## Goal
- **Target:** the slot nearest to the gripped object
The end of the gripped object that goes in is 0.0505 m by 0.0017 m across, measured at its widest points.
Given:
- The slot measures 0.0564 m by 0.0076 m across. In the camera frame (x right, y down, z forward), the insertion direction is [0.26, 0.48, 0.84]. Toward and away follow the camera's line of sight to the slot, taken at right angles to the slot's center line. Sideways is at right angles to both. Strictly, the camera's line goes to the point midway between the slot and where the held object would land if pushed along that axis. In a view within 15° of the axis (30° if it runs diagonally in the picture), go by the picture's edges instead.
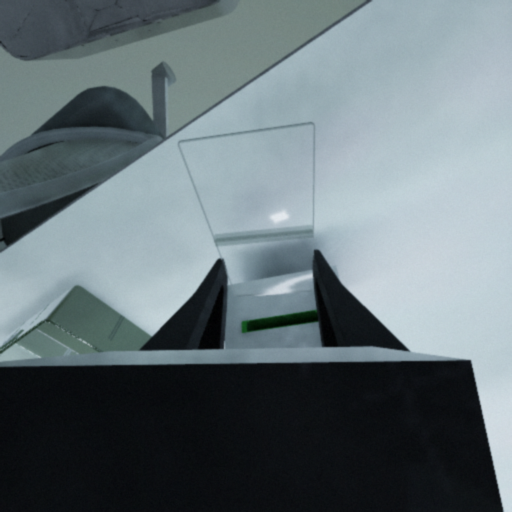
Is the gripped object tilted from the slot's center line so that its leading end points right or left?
left
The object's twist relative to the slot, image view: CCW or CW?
CW
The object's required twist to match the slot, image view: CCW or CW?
CCW
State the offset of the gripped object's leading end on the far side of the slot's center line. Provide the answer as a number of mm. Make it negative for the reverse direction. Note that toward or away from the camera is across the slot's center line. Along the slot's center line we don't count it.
11
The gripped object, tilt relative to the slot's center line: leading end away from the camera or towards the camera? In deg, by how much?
towards, 6.3 deg
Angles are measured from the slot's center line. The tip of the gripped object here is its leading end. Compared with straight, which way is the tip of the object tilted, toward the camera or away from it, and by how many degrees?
Toward the camera, 6.3°
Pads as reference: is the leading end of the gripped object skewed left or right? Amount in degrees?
right, 2.2 deg
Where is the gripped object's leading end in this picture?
(273,293)
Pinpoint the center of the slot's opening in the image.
(285,320)
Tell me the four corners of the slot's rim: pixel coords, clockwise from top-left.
(246,321), (324,309), (326,319), (246,331)
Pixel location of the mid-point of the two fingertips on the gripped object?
(268,260)
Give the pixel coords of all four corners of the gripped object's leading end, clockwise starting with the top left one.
(236,295), (312,289), (312,291), (236,297)
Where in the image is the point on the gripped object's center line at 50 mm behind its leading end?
(264,241)
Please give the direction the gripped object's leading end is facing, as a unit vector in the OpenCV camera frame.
[0.15, 0.64, 0.76]
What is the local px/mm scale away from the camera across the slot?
1.4
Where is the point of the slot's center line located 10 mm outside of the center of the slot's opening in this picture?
(282,316)
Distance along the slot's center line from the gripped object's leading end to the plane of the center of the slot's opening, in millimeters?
25 mm
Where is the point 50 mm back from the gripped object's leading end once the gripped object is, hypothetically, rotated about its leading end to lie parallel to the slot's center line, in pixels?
(253,256)
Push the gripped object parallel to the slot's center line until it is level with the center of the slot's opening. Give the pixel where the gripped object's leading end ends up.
(280,306)
